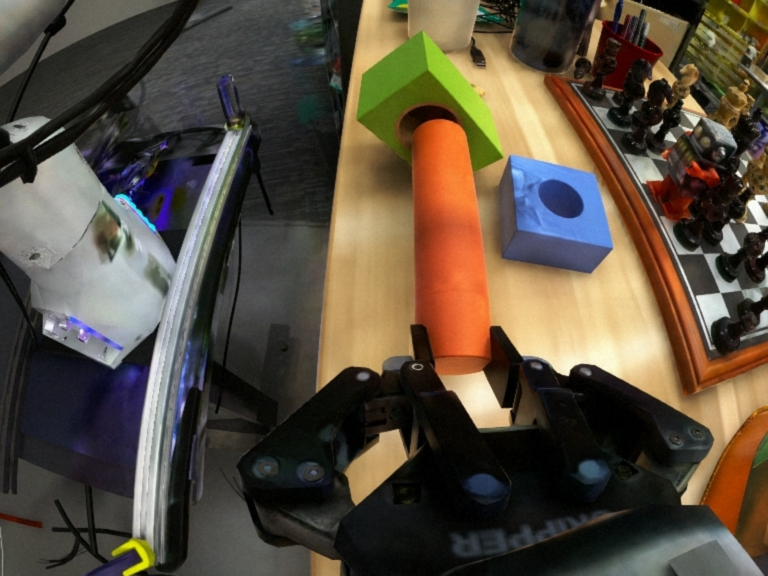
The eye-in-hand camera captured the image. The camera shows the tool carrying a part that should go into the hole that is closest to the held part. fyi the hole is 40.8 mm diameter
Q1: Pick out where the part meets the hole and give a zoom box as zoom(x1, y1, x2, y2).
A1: zoom(310, 50, 560, 300)
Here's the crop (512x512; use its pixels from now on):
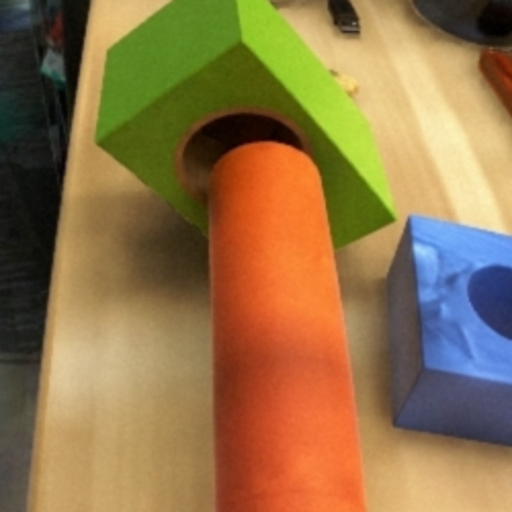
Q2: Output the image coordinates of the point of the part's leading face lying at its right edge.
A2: x=320, y=180
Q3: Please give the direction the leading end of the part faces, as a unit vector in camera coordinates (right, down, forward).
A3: [0.03, -0.90, 0.44]
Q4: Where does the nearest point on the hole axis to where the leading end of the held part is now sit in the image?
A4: x=245, y=174
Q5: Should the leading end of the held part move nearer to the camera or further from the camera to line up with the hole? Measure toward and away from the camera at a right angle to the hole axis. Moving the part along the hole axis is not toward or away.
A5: nearer
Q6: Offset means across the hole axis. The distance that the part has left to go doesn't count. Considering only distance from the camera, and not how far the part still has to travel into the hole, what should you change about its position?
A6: Move it closer to the camera
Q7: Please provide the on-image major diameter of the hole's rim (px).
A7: 124 px
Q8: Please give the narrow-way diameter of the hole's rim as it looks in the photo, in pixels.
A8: 96 px
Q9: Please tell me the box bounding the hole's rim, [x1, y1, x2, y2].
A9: [182, 113, 306, 209]
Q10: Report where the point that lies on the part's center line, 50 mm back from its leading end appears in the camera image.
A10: x=275, y=298
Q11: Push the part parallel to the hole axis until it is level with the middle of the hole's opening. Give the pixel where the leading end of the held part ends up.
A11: x=262, y=173
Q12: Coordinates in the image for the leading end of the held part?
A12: x=264, y=184
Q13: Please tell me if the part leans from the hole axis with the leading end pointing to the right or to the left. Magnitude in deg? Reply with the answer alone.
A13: right, 1 degree
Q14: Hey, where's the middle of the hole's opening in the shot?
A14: x=244, y=163
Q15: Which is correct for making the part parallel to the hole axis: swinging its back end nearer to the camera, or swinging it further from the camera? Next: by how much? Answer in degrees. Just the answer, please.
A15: nearer, 1 degree
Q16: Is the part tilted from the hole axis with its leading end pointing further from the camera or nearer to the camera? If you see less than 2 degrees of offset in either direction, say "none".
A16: none
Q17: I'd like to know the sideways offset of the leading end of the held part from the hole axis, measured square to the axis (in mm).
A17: 7.7 mm
